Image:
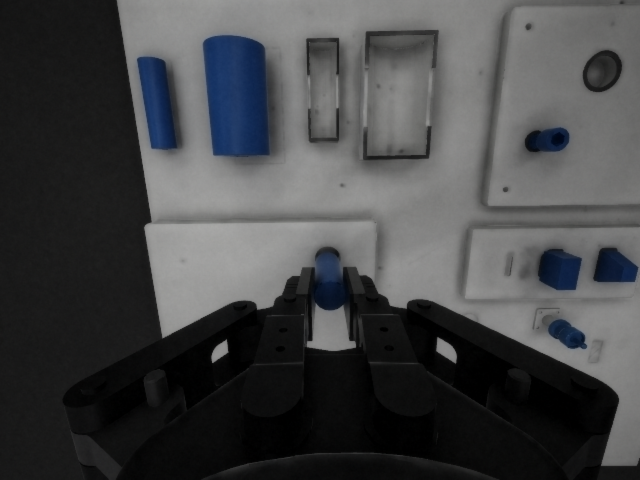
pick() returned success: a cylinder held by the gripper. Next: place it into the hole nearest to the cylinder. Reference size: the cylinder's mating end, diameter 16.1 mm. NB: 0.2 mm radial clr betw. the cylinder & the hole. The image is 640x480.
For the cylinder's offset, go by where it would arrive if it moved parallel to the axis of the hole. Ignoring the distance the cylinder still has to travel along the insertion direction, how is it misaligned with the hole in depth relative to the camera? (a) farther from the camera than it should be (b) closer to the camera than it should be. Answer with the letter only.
a

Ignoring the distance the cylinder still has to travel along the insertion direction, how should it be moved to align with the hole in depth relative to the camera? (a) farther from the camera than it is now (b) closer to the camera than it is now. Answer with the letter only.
b
